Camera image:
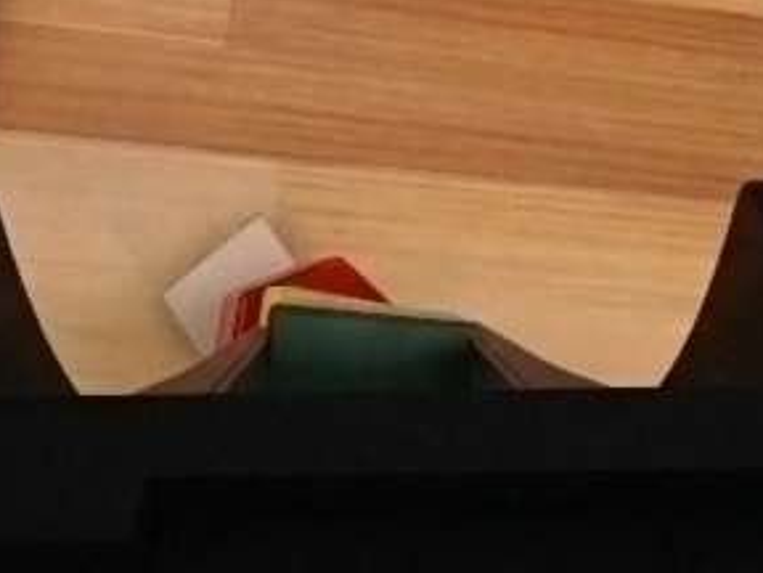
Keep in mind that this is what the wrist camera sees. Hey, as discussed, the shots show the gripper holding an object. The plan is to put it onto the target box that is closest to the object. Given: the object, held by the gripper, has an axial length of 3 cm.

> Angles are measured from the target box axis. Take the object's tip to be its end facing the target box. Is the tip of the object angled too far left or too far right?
Too far right
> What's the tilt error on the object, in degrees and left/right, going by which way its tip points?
11.8° right
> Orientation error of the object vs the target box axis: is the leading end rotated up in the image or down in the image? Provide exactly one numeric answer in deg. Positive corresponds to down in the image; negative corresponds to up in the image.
-1.2
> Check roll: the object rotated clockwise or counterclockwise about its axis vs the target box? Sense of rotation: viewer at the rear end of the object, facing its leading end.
Counterclockwise
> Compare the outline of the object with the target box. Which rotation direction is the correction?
Clockwise
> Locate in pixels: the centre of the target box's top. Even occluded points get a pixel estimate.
[351, 396]
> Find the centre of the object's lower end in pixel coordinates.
[364, 405]
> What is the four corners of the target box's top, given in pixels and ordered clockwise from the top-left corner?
[286, 285], [442, 316], [420, 514], [250, 485]
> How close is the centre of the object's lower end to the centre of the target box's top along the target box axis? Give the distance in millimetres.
Hard to tell when looking along the axis: roughly 0 to 15 mm. A side view would settle it.
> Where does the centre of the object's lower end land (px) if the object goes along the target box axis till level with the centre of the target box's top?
[350, 397]
